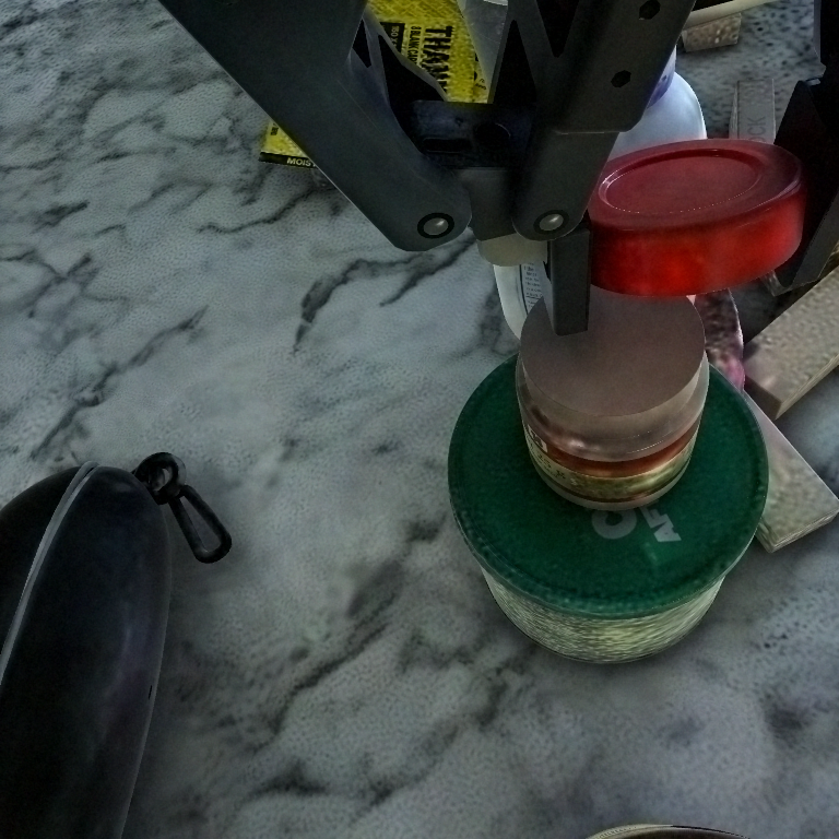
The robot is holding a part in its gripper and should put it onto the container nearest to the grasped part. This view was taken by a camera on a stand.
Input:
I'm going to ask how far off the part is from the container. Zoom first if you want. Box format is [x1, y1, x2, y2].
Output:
[339, 10, 839, 510]
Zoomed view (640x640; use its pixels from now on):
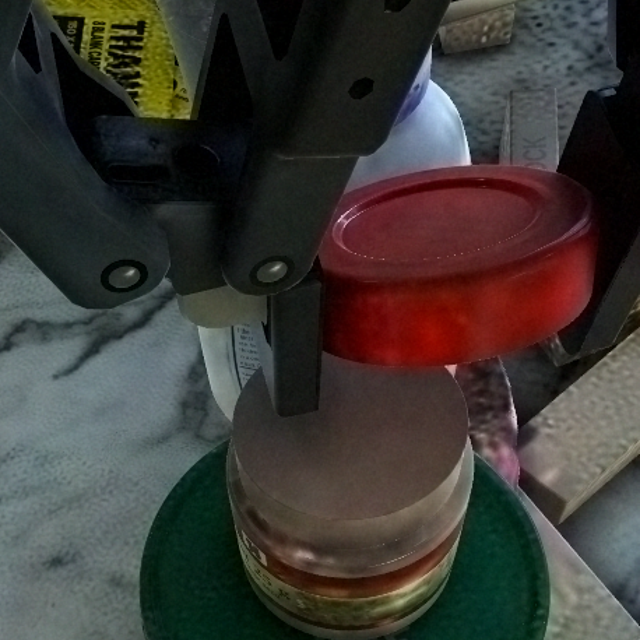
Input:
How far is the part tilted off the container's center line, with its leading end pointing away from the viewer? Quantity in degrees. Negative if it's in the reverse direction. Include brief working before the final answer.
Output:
If it were straight, the part would be seen about 41° from end-on
It's seen about 64° from end-on
Its tail end leans 64 - 41 = 23° away from the viewer, so its leading end points toward the viewer
Answer: -23
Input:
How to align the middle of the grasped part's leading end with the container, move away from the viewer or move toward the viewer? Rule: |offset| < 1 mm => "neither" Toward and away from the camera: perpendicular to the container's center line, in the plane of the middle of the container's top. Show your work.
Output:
Leading end at [436, 297], container at [347, 419]
Gap along the axis ≈ 17.9 mm
Pushed straight on, it lands at [427, 367]
Its miss has a component of 54.9 px away from the viewer
Scale that way ≈ 4.74 px/mm
Offset = 54.9 / 4.74 = 11.6 mm
Answer: toward
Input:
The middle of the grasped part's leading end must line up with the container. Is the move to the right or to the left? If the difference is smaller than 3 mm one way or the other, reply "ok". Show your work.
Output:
Leading end at [436, 297], container at [347, 419]
Gap along the axis ≈ 17.9 mm
Pushed straight on, it lands at [427, 367]
Its miss has a component of 75.9 px to the right
Scale that way ≈ 6.02 px/mm
Offset = 75.9 / 6.02 = 12.6 mm
Answer: left
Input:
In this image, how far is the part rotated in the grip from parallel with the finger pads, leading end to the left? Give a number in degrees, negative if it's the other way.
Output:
-1
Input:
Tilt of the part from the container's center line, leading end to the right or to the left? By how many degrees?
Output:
right, 7°
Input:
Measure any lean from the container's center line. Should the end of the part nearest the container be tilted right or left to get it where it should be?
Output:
left
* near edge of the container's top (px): [337, 521]
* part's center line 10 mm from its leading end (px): [435, 237]
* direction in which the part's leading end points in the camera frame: [0.24, 0.78, 0.58]
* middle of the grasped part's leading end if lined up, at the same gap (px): [348, 354]
